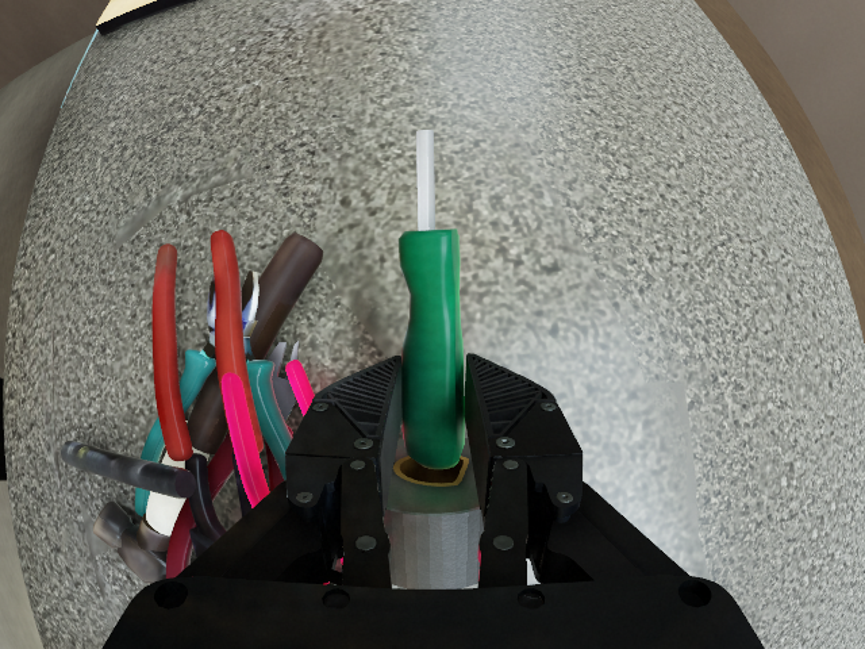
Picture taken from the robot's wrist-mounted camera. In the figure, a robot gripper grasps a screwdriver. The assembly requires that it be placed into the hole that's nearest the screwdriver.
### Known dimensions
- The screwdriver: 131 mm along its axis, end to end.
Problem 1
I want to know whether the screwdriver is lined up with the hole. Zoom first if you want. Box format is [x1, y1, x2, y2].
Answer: [230, 200, 580, 550]
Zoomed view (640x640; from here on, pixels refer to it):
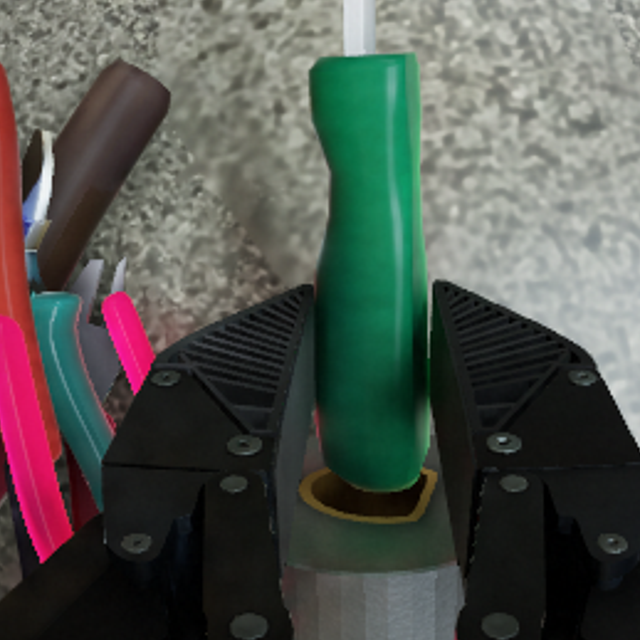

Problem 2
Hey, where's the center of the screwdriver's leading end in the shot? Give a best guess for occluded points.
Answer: [380, 480]

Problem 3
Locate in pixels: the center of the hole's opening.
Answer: [373, 489]

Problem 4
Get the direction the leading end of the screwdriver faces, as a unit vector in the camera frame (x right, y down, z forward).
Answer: [0.03, 0.97, 0.24]

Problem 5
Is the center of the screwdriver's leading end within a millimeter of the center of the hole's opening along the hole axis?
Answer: no

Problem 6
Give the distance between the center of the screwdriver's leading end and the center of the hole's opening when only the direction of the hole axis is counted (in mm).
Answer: 5 mm

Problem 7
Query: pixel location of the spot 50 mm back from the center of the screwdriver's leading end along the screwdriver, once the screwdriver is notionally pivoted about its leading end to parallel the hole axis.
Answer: [377, 267]

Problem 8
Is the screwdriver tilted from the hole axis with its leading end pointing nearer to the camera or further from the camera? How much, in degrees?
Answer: further, 5°

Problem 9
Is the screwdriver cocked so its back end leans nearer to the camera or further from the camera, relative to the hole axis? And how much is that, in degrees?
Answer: nearer, 5°

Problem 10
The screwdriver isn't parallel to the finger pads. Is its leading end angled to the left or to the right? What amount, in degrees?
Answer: right, 2°

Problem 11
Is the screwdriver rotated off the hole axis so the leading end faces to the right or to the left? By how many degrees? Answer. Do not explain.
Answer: right, 1°

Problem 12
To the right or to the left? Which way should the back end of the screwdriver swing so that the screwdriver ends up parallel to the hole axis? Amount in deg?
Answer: right, 1°

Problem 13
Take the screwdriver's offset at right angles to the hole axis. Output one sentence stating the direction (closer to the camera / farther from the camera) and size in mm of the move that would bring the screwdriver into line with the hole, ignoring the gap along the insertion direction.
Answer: Move it 4 mm farther from the camera.

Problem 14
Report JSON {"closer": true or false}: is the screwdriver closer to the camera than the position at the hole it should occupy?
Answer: {"closer": true}
